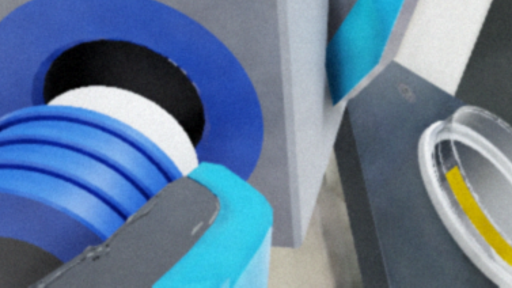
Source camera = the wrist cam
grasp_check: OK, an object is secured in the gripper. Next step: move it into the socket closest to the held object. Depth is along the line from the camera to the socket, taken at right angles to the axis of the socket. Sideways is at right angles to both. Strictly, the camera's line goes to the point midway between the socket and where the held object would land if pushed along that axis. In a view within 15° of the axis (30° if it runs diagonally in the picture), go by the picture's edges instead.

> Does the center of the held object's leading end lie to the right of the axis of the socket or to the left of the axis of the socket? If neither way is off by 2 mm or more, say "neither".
right
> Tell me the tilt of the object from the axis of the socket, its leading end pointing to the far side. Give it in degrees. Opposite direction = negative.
2
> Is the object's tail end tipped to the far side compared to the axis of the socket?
no
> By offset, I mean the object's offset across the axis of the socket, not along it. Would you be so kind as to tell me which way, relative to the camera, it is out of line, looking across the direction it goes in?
Toward the camera
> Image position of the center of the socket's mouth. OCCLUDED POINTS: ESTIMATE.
[120, 112]
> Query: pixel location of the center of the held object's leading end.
[117, 156]
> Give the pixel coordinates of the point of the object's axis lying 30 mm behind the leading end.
[42, 260]
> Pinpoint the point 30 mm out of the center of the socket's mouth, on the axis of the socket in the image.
[60, 211]
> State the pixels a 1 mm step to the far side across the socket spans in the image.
3.8
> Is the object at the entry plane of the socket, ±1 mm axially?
no
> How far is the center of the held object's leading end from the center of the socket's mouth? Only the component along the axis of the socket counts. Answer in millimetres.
15.3 mm
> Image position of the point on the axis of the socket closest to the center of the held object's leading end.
[92, 159]
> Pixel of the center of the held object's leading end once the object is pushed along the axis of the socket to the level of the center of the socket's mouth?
[145, 109]
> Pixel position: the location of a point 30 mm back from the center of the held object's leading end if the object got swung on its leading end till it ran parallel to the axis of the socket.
[51, 269]
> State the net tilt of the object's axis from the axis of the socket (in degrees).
4°
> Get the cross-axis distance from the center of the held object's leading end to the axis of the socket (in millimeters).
5.2 mm
